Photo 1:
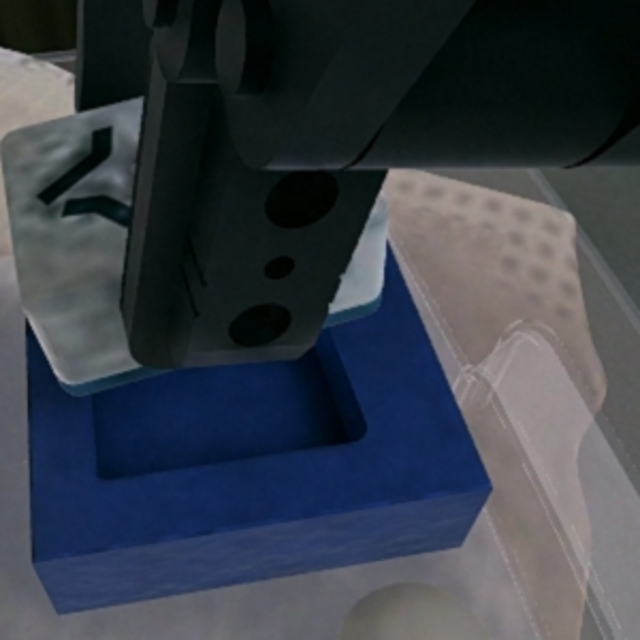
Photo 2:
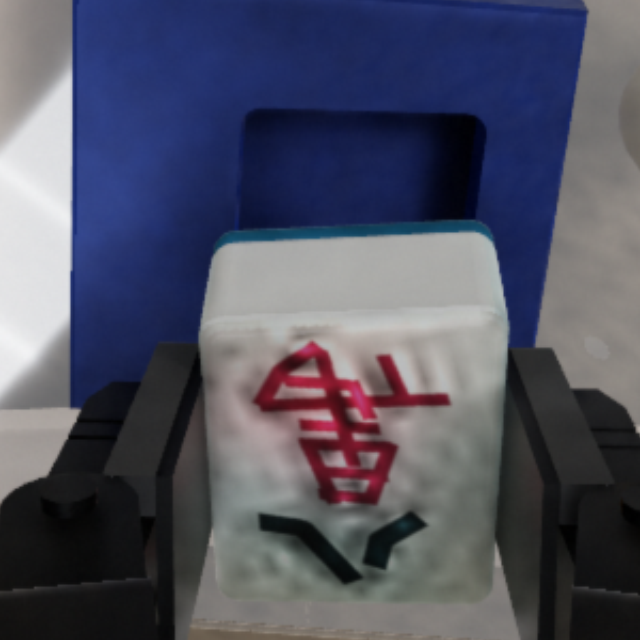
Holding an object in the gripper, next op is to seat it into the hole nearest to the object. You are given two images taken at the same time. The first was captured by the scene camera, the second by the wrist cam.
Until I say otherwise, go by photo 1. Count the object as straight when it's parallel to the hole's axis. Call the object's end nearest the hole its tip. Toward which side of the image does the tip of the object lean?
Right
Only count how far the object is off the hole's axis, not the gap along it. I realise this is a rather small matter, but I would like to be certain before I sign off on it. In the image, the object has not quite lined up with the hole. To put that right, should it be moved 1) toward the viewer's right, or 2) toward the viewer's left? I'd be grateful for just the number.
1
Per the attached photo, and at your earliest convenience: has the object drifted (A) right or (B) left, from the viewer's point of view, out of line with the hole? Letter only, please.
B
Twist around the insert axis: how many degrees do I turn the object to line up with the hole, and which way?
5°, clockwise
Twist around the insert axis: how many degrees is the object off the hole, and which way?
5°, counterclockwise
